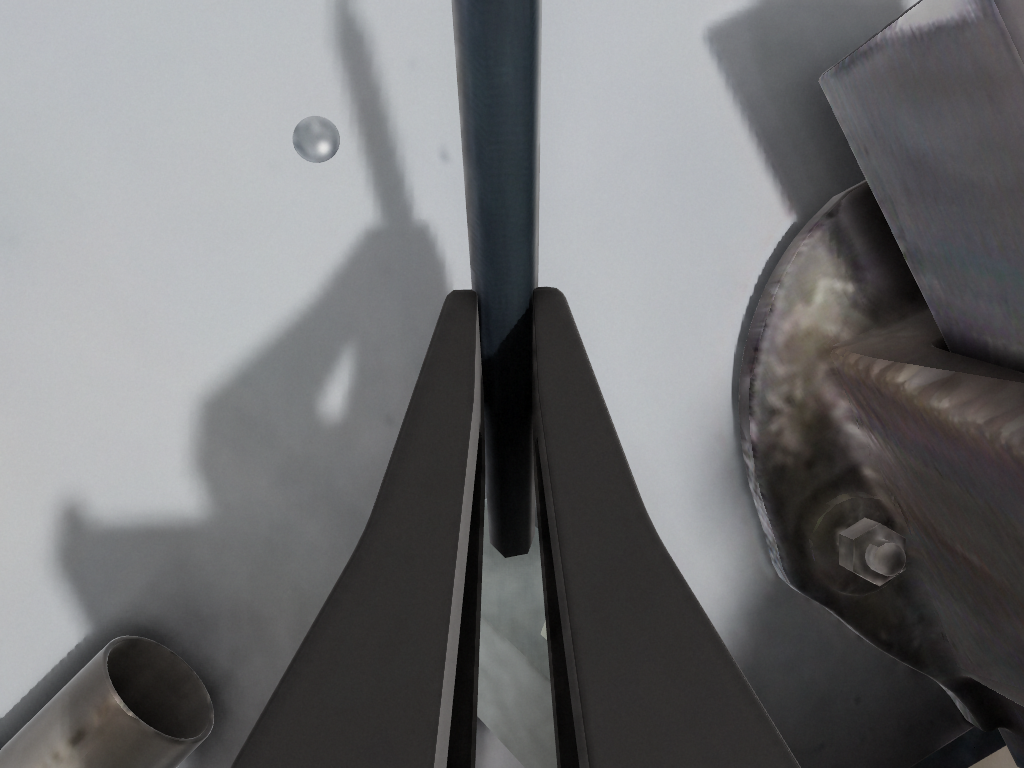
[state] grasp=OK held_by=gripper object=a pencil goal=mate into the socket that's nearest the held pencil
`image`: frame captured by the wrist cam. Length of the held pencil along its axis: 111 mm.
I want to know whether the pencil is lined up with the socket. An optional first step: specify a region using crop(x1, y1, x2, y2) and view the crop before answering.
crop(340, 390, 710, 760)
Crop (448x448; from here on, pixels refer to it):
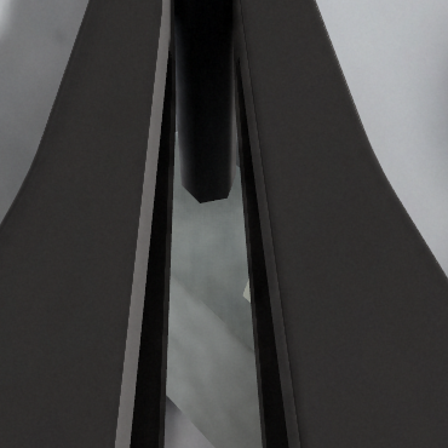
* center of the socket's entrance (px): (274, 289)
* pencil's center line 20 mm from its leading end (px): (206, 94)
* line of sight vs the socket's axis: 37°
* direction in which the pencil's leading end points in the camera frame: [0.02, 0.67, 0.74]
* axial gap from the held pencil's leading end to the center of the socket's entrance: 8.8 mm
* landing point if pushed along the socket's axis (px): (210, 224)

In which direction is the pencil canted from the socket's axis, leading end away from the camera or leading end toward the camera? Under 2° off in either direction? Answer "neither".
away

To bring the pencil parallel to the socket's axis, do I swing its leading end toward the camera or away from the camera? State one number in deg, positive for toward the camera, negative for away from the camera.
13

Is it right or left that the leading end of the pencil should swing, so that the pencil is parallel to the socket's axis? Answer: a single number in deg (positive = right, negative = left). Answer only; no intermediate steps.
1

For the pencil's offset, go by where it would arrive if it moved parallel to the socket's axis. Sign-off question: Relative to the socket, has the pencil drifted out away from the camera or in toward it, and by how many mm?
Out away from the camera, 11.1 mm
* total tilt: 13°
